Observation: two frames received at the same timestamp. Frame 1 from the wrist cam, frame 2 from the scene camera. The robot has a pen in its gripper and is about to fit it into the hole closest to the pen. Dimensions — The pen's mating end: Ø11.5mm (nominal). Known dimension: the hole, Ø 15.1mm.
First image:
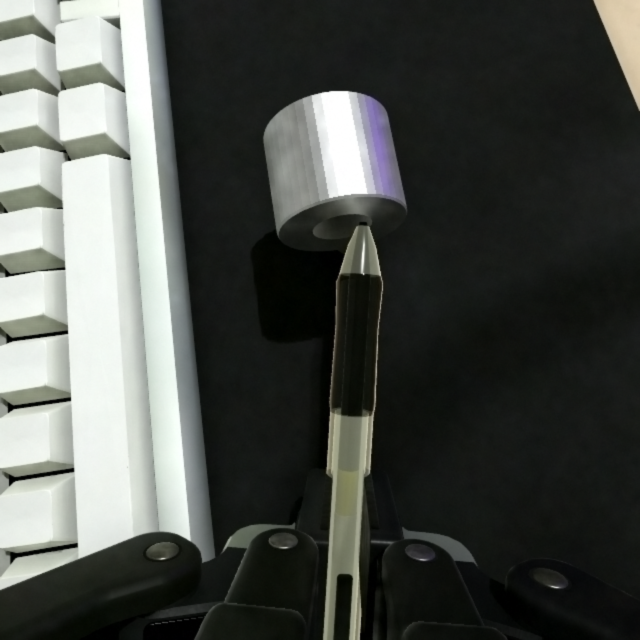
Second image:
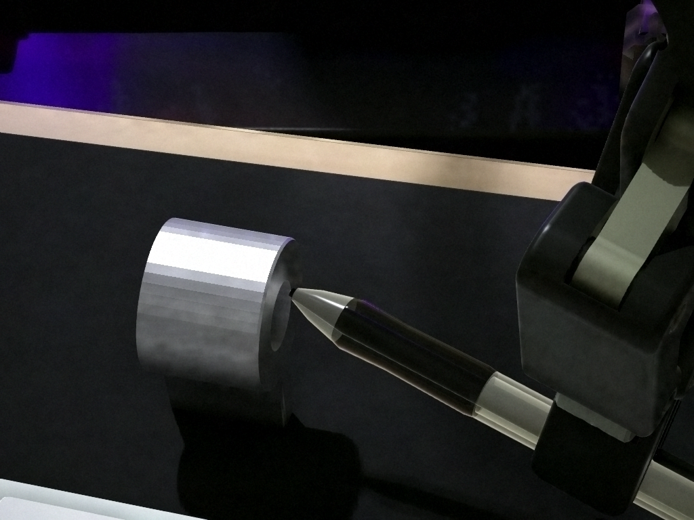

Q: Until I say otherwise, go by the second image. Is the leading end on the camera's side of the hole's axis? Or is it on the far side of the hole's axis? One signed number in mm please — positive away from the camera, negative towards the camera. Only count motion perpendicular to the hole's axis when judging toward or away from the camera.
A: +2.5
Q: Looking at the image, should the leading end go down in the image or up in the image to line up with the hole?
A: Down
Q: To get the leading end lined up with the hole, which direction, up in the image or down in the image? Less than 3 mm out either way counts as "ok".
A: Down
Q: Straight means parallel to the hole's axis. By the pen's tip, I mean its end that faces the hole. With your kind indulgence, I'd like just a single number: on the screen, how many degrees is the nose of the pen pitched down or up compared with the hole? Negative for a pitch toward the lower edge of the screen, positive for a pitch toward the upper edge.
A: +17°
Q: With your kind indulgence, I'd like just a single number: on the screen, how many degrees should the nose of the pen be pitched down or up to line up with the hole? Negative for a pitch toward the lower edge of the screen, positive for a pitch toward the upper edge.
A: -17°
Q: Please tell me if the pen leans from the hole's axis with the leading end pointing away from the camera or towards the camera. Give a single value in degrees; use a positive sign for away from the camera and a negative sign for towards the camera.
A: +4
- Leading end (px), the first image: [363, 220]
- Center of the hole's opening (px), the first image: [342, 227]
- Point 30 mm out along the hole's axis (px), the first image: [362, 343]
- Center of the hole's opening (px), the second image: [280, 315]
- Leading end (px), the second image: [289, 291]
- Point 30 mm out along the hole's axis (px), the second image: [419, 340]
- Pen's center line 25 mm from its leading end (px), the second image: [391, 344]
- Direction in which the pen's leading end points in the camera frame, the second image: [-0.86, -0.44, 0.26]
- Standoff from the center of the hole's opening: 0.3 mm
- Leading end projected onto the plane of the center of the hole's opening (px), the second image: [288, 291]
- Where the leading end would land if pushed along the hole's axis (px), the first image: [363, 219]
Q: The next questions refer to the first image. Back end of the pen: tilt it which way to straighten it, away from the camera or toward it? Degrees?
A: Toward the camera, 11°
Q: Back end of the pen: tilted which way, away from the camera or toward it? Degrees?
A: Away from the camera, 11°
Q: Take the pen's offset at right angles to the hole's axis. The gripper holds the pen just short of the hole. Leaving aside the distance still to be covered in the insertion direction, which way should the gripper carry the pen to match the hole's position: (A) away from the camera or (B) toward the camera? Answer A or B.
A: A
